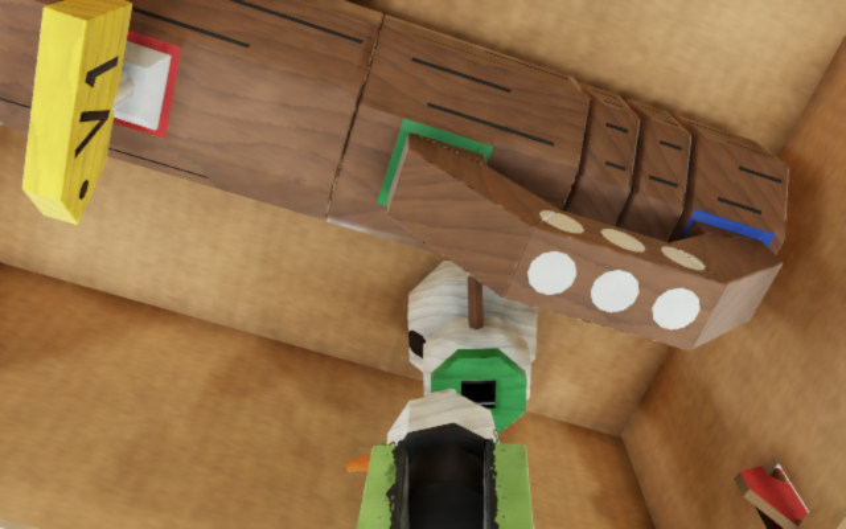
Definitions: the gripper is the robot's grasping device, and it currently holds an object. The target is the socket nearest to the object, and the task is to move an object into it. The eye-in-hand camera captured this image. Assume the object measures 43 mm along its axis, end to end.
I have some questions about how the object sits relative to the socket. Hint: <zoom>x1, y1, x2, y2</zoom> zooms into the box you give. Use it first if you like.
<zoom>330, 300, 520, 490</zoom>
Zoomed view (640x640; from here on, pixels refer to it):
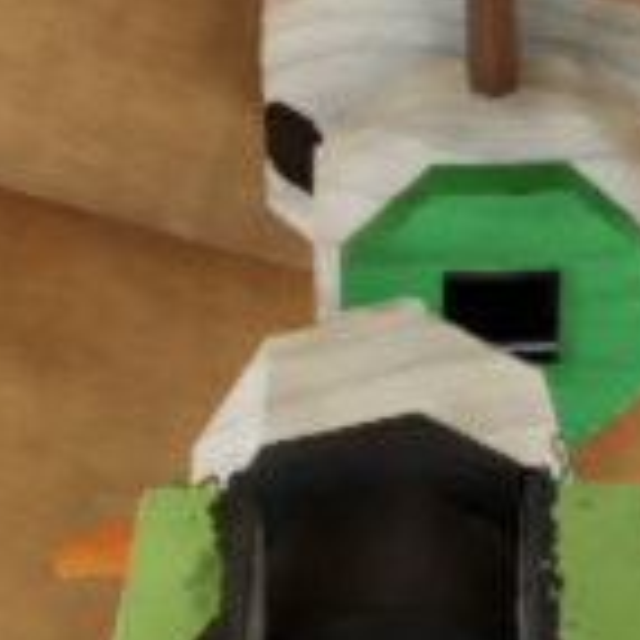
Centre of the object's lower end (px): [382, 334]
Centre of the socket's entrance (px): [502, 327]
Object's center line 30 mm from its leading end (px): [387, 589]
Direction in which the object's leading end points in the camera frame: [0.01, -0.38, 0.93]
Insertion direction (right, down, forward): [0.00, -0.44, 0.90]
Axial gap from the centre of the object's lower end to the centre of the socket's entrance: 8.5 mm
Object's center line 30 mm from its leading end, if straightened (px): [393, 614]
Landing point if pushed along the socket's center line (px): [380, 269]
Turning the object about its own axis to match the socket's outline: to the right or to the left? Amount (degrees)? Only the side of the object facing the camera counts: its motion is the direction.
Right, 13 degrees
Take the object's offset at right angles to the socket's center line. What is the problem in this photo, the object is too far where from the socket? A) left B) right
A
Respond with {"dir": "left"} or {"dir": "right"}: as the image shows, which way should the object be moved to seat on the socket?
{"dir": "right"}
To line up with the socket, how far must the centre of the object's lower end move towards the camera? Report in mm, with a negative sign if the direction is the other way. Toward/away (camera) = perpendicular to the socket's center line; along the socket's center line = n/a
-6.2
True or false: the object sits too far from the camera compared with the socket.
False
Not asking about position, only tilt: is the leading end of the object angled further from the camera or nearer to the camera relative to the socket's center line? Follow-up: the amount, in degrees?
Further, 4 degrees
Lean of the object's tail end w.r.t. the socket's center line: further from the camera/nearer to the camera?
Nearer
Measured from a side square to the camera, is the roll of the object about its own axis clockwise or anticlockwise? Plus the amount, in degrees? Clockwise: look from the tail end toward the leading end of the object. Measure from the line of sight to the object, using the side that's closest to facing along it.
Anticlockwise, 13 degrees
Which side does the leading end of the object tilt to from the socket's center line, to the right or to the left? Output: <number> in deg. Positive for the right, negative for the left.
0
